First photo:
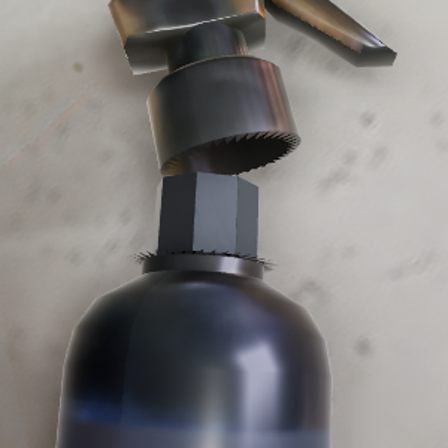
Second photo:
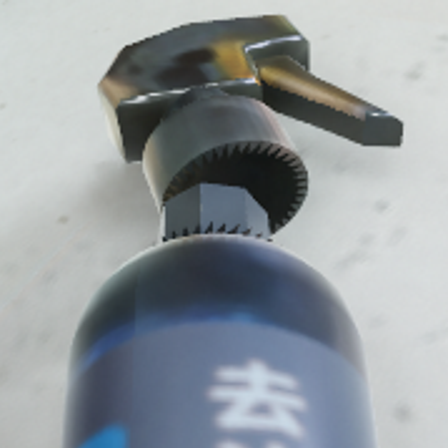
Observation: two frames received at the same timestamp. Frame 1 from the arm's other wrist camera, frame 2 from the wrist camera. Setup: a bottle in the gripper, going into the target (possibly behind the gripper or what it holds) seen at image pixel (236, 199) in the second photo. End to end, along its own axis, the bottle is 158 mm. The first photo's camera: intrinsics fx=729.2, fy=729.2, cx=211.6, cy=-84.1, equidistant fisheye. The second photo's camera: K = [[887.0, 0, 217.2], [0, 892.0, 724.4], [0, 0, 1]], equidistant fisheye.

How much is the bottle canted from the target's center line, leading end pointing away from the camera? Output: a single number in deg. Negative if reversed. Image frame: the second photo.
7

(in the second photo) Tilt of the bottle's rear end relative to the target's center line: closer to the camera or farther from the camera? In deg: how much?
closer, 7°
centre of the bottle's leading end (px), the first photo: (207,188)
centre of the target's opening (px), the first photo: (231,158)
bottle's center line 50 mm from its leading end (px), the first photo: (194,434)
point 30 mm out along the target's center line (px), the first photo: (265,299)
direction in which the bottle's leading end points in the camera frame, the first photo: [0.04, -0.78, 0.62]
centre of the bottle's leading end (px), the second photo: (212,222)
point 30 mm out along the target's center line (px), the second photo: (285,308)
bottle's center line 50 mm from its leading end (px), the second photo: (218,432)
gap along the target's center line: 5.0 mm
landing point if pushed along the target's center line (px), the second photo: (205,205)
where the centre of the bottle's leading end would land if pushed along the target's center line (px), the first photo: (202,165)

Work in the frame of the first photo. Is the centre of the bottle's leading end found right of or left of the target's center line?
left

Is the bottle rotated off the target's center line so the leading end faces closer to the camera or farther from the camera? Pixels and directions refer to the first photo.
farther

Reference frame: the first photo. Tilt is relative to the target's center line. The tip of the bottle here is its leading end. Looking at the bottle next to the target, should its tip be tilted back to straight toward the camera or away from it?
Its tip should be tilted back toward the camera.
